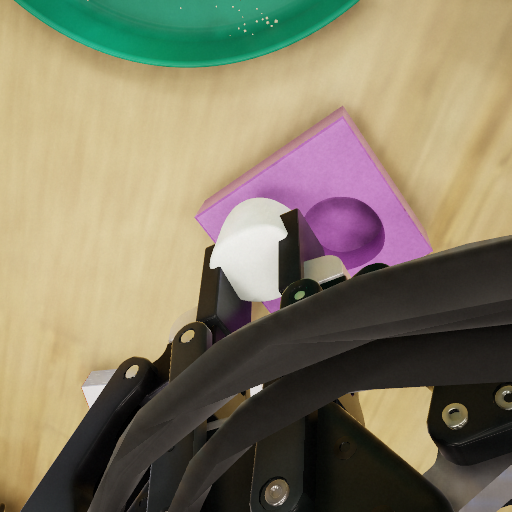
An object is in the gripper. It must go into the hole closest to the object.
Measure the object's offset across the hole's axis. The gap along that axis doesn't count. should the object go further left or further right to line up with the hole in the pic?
further right
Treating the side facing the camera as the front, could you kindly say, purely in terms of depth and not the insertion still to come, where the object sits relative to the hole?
In front of it
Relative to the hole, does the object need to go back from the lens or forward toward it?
Back from the lens, 3 mm.
